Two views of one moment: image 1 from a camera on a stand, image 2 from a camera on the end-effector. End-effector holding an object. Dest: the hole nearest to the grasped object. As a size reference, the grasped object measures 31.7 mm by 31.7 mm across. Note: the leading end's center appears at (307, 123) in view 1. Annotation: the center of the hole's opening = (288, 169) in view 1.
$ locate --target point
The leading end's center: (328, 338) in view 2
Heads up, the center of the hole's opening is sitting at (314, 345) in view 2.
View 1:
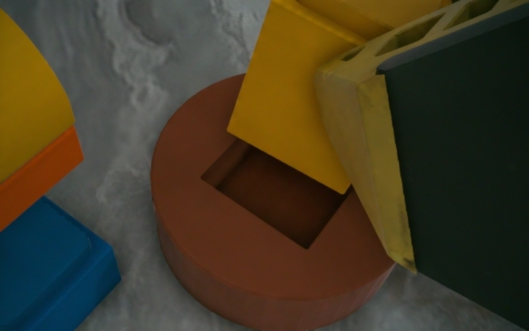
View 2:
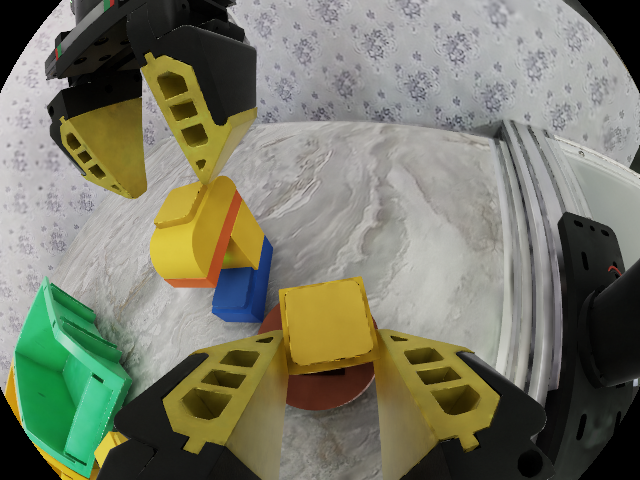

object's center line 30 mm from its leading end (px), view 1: (353, 31)
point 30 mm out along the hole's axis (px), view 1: (305, 92)
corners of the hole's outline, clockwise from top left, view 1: (273, 100), (373, 161), (307, 250), (199, 177)
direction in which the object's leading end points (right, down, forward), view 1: [-0.27, 0.61, 0.75]
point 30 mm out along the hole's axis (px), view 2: (297, 331)
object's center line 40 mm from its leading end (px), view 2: (327, 323)
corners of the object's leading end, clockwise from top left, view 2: (292, 313), (353, 303), (365, 363), (301, 374)
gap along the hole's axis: 9 mm
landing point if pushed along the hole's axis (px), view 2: (331, 342)
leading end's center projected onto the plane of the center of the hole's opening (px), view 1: (303, 143)
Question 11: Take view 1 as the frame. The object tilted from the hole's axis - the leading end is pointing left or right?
left
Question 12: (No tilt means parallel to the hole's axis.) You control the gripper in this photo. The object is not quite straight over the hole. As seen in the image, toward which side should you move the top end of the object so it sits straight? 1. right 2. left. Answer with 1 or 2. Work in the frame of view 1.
2
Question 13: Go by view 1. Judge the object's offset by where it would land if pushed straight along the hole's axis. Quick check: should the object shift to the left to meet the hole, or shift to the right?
It should shift to the left.
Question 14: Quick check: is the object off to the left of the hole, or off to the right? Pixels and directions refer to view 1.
It's off to the right.
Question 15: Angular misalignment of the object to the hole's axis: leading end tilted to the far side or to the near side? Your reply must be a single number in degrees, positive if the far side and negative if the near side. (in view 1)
-7.1
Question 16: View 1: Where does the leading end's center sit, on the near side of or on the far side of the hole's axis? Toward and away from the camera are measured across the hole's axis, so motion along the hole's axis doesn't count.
far side
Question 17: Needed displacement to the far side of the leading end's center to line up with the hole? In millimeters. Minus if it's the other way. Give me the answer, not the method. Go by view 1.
-9
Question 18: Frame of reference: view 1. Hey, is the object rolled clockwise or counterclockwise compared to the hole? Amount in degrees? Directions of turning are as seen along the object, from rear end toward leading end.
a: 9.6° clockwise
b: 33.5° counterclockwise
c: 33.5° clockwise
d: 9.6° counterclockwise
d
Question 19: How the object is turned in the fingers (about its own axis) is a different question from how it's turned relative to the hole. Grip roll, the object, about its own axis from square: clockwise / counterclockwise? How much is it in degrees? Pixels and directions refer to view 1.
counterclockwise, 9.9°
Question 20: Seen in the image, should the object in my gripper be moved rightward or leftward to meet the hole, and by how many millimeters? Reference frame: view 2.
Leftward, 9 mm
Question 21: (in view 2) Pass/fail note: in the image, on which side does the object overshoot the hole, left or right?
Right
